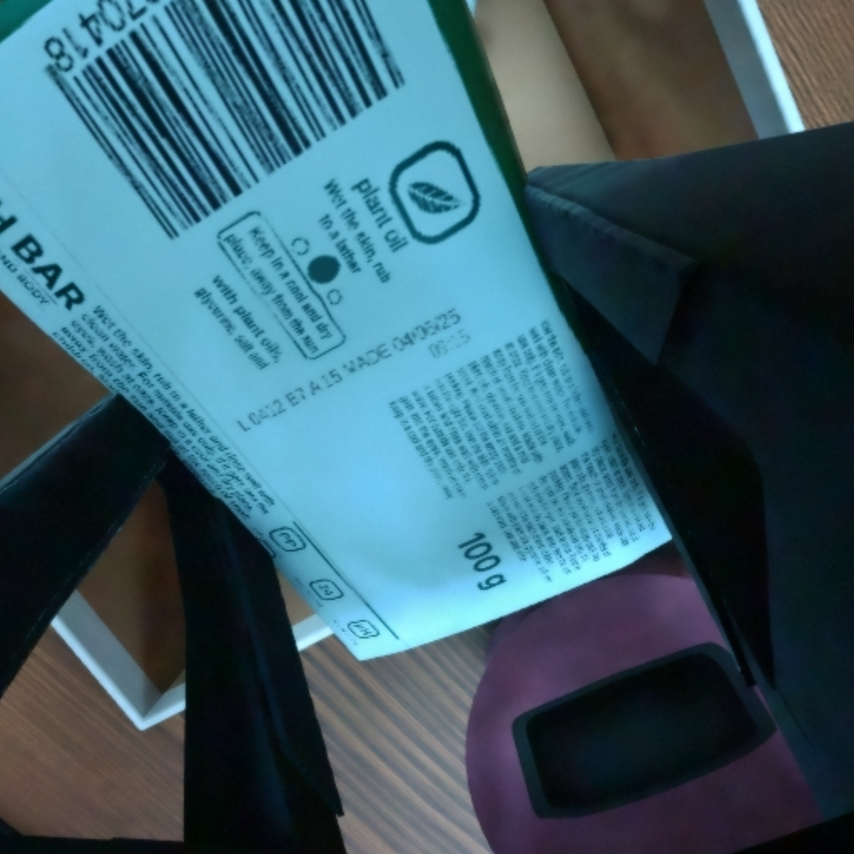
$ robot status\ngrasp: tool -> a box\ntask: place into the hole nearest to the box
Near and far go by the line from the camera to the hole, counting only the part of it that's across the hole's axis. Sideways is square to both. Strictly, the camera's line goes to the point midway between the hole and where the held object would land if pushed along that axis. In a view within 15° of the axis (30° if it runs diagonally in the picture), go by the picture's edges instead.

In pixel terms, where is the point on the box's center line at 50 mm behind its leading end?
[339, 306]

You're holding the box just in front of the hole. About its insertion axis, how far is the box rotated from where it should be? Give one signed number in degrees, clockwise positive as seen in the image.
+4°

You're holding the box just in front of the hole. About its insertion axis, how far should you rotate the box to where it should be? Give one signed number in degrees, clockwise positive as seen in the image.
-4°

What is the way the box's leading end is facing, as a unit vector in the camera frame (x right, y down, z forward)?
[0.45, 0.70, 0.56]

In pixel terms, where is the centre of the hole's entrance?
[633, 730]

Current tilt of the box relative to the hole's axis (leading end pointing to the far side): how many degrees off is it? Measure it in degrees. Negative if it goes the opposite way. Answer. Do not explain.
-12

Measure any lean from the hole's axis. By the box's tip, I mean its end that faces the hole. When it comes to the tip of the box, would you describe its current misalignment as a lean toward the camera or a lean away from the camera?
Toward

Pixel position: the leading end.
[502, 566]

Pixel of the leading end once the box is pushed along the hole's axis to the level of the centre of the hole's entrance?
[610, 734]

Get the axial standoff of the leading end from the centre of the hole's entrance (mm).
86 mm

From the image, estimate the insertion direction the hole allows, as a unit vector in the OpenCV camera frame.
[0.39, 0.58, 0.72]

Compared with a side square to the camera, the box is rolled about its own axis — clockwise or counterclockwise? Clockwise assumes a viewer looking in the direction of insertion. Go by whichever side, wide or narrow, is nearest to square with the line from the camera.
Clockwise

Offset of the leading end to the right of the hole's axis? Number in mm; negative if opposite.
-6

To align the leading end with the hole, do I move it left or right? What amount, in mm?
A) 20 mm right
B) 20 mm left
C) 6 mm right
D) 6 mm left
C
